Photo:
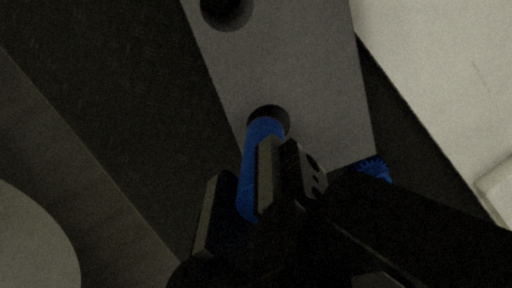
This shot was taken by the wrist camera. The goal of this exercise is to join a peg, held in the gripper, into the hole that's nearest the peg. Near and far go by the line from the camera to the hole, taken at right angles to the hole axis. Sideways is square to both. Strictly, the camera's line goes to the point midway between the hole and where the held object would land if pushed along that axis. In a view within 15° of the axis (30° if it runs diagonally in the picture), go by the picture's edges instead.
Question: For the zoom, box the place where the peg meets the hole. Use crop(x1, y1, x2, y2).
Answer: crop(200, 50, 330, 180)
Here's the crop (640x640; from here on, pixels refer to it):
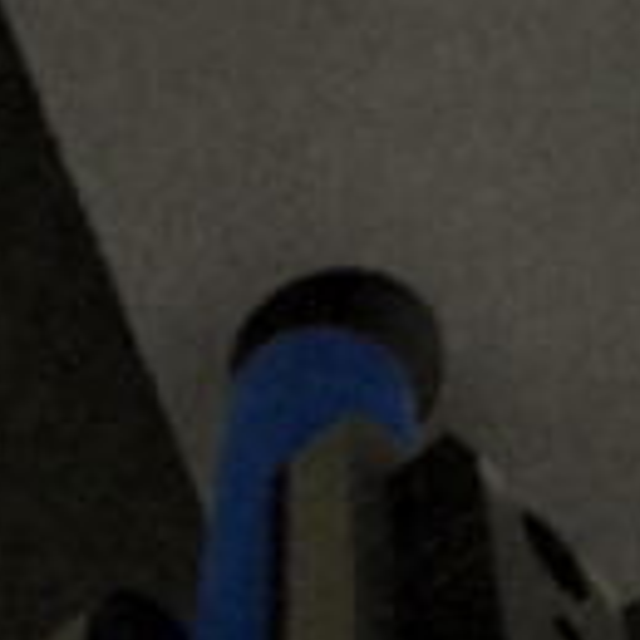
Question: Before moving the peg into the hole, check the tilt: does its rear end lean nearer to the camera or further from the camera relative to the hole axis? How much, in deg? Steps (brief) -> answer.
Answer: Leading end at (322, 408)
10 mm back along its center line: (318, 465)
If it were straight, that would be at (347, 464)
The difference has a component of 9.6 px nearer to the camera
At about 10.47 px/mm, that's 9.6 / 10.47 = 0.9 mm
Its rear end leans asin(0.9 / 10) = 5° that way, so its leading end points further from the camera
Final answer: 5° nearer
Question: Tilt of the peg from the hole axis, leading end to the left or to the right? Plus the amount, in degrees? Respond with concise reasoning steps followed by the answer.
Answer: Leading end at (322, 408)
10 mm back along its center line: (318, 465)
If it were straight, that would be at (347, 464)
The difference has a component of 25.9 px to the left
At about 12.28 px/mm, that's 25.9 / 12.28 = 2.1 mm
Its rear end leans asin(2.1 / 10) = 12° that way, so its leading end points to the right
Final answer: 12° right
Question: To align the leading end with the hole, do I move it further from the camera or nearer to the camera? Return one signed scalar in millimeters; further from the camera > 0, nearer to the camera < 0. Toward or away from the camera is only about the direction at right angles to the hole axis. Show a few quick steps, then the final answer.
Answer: Leading end at (322, 408), hole at (336, 371)
Gap along the axis ≈ 10.3 mm
Pushed straight in, it lands at (299, 356)
Its miss has a component of 29.1 px nearer to the camera
Scale that way ≈ 9.68 px/mm
Offset = 29.1 / 9.68 = 3.0 mm
Final answer: 3.0
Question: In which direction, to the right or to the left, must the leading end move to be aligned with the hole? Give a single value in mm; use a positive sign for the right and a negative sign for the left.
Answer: 2.6
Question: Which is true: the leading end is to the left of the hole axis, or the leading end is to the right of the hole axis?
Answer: left
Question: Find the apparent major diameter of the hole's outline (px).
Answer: 225
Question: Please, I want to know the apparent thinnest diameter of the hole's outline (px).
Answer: 194
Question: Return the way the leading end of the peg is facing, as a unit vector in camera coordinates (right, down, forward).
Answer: [0.05, -0.48, 0.87]
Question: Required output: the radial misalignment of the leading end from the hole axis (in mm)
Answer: 3.9
